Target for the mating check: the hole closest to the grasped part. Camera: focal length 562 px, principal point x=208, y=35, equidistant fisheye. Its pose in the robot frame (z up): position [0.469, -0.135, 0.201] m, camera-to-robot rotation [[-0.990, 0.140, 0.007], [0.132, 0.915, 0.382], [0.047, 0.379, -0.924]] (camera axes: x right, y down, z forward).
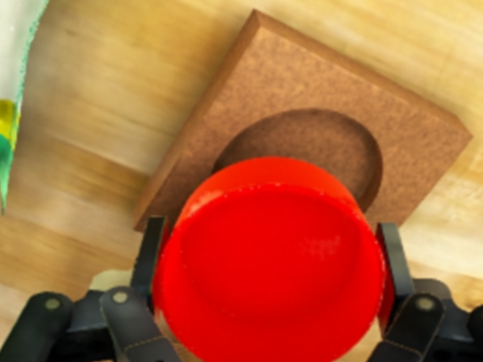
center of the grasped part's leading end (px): x=270, y=245
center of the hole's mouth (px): x=298, y=185
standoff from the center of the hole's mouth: 29.7 mm
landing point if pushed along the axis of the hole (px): x=260, y=196
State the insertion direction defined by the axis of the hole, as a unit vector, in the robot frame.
[0.00, 0.00, -1.00]
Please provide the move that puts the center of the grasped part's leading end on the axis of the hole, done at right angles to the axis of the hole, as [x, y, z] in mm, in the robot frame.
[-15.9, -2.5, 0.0]
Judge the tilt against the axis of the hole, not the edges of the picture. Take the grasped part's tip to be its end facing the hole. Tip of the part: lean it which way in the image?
Left
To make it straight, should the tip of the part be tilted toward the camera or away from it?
The tip should be tilted 19.7° toward the camera.
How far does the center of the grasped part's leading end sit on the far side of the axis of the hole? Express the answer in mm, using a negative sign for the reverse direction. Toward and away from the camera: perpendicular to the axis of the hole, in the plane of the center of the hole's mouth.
0.5
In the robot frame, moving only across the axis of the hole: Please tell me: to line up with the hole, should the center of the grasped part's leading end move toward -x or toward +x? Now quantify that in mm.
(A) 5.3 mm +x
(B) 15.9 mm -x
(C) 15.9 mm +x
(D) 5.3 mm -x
B
